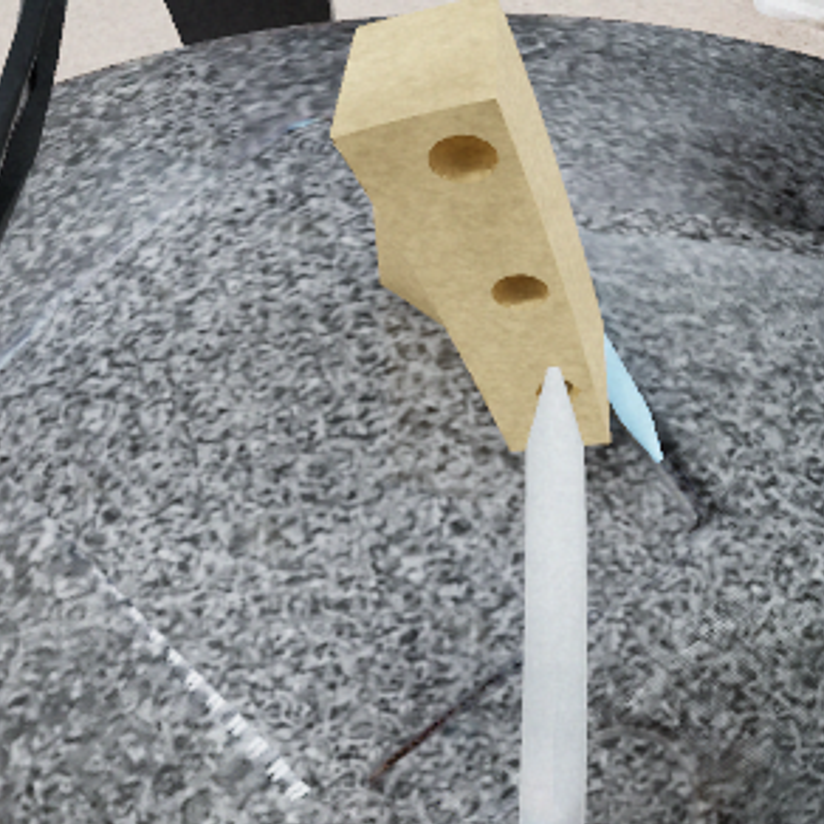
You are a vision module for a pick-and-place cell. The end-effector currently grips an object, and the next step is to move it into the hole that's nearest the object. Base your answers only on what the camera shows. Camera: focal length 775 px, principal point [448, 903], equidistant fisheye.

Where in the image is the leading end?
[553, 369]

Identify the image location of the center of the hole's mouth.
[520, 292]

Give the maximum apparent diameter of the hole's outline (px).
58

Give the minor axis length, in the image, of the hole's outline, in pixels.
36

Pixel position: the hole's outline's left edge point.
[491, 293]

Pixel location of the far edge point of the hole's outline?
[521, 310]

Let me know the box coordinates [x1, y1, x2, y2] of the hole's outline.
[491, 274, 549, 310]

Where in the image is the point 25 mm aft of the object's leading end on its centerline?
[555, 458]

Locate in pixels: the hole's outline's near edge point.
[519, 274]

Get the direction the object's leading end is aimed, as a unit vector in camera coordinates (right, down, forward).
[0.02, -0.99, -0.14]

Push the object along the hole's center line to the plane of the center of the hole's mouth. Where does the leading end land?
[550, 287]

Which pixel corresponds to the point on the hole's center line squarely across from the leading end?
[521, 375]

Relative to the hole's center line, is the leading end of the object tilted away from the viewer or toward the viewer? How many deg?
6° toward

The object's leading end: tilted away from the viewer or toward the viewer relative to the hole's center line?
toward

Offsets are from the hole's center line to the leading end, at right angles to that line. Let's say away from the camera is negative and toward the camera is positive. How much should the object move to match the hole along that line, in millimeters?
-2.4 mm

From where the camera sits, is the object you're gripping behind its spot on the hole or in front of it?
In front
